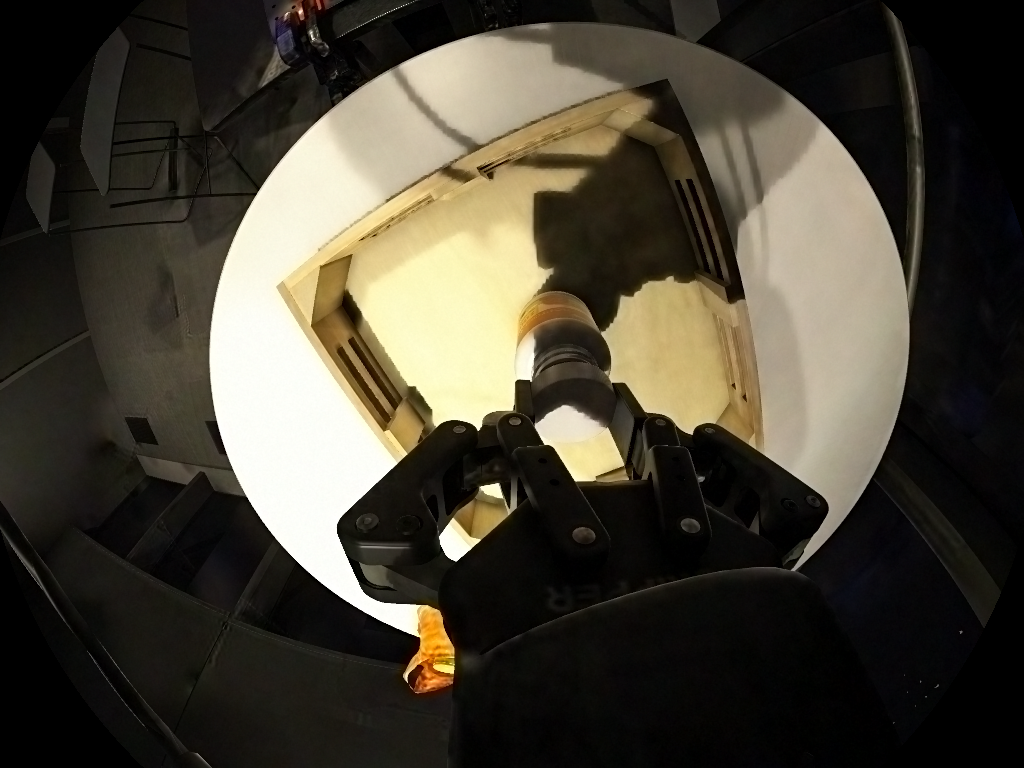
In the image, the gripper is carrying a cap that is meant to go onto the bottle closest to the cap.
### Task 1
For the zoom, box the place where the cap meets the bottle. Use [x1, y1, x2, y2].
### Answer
[490, 290, 670, 470]
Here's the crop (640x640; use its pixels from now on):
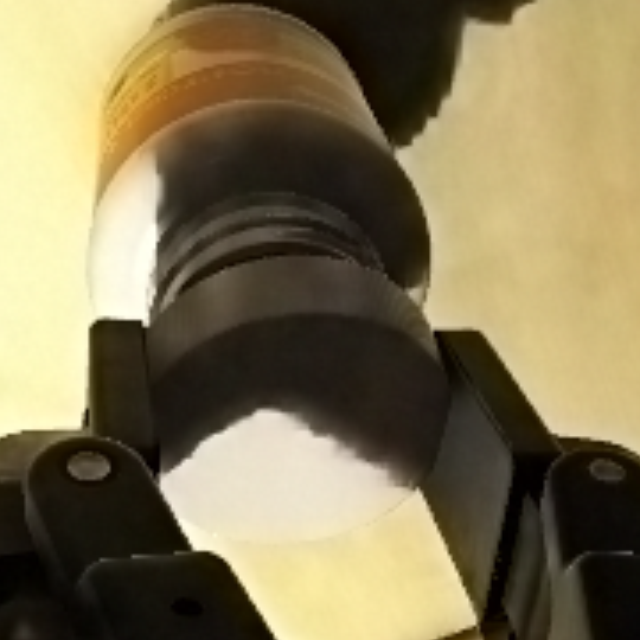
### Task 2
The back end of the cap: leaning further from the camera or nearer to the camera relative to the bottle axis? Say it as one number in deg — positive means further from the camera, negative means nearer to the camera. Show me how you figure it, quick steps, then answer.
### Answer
Leading end at (285, 380)
10 mm back along its center line: (294, 433)
If it were straight, that would be at (292, 421)
The difference has a component of 13.3 px further from the camera
At about 6.76 px/mm, that's 13.3 / 6.76 = 2.0 mm
Its back end leans asin(2.0 / 10) = 12° that way, so its leading end points nearer to the camera
So: 12
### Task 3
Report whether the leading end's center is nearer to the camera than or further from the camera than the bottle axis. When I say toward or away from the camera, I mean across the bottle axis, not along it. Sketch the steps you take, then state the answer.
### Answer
Leading end at (285, 380), bottle at (276, 352)
Gap along the axis ≈ 17.3 mm
Pushed straight on, it lands at (272, 320)
Its miss has a component of 32.4 px nearer to the camera
Scale that way ≈ 6.14 px/mm
Offset = 32.4 / 6.14 = 5.3 mm
So: nearer
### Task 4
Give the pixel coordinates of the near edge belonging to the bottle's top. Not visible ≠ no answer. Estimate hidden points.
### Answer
(254, 242)
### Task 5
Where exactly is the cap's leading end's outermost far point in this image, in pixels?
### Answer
(305, 485)
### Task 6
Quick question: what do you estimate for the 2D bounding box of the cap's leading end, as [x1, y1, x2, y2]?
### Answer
[129, 254, 436, 489]
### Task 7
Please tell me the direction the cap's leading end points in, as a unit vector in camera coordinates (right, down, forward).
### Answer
[0.00, -0.63, 0.78]
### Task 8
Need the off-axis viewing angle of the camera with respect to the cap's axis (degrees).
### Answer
42°
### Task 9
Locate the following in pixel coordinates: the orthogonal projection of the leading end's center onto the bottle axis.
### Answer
(289, 415)
